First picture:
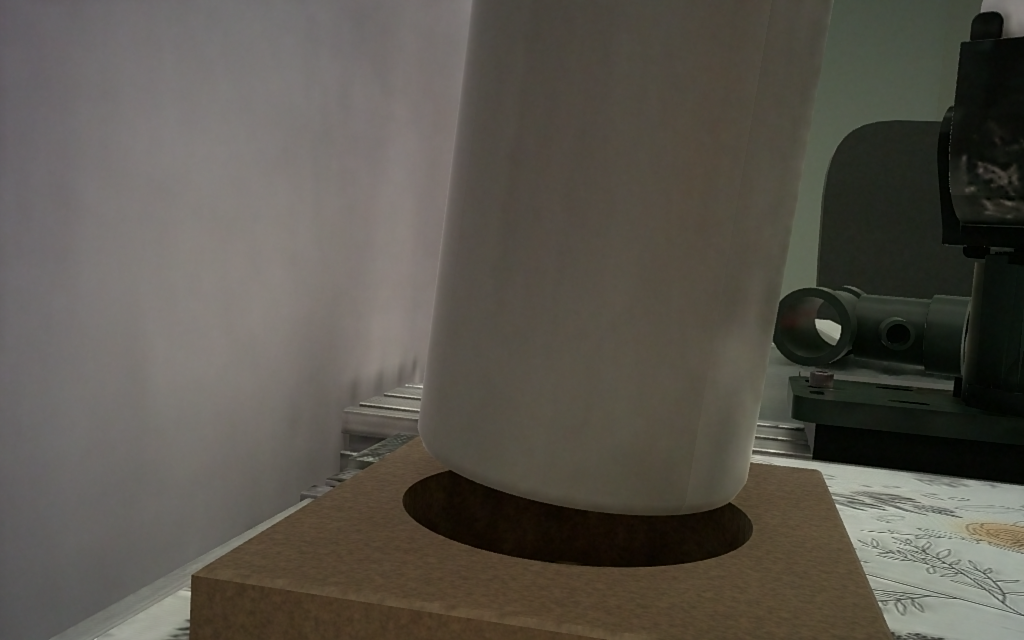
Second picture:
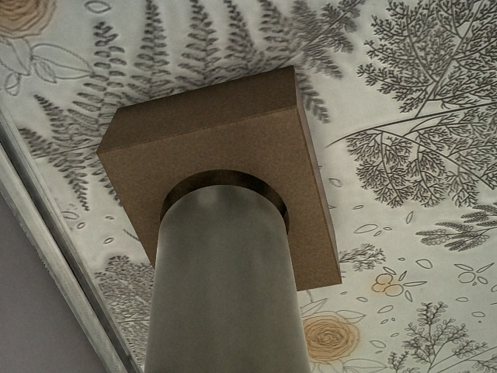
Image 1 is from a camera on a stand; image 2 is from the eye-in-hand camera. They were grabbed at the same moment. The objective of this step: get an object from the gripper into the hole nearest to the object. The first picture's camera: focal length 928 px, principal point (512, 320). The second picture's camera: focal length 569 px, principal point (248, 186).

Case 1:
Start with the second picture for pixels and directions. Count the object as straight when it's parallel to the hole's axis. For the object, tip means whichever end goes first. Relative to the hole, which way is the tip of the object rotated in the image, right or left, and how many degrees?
Left, 5 degrees
